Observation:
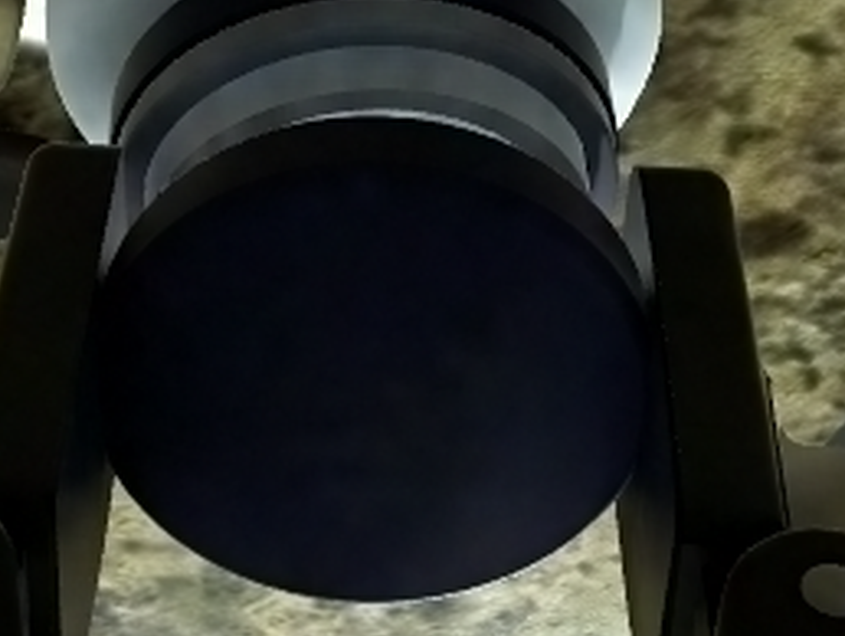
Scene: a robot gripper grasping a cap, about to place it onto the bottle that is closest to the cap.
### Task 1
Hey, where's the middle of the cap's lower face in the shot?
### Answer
[374, 343]
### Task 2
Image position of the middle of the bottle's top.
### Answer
[370, 245]
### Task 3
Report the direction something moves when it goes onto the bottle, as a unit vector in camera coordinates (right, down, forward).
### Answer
[-0.06, -0.70, 0.71]
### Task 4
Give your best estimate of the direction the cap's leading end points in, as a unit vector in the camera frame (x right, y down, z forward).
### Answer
[0.00, -0.52, 0.86]
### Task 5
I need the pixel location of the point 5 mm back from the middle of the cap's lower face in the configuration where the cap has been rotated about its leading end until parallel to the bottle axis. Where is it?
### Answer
[378, 402]
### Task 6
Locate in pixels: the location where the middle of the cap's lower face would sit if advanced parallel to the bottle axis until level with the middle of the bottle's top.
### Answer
[367, 240]
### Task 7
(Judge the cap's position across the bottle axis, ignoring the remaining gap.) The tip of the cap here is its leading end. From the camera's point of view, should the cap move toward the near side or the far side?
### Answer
Toward the far side.
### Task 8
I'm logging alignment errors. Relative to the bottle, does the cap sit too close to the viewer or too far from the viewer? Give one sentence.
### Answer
It sits too close to the viewer.
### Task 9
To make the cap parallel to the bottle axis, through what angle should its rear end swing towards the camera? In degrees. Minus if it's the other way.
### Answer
-13
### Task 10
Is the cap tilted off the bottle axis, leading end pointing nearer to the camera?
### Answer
no
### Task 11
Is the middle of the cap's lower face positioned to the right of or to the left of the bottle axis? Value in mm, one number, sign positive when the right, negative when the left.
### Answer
0
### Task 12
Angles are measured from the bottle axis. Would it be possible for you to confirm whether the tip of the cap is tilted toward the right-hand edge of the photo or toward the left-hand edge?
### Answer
It is tilted toward the right-hand edge.
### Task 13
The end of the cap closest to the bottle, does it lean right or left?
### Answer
It leans right.
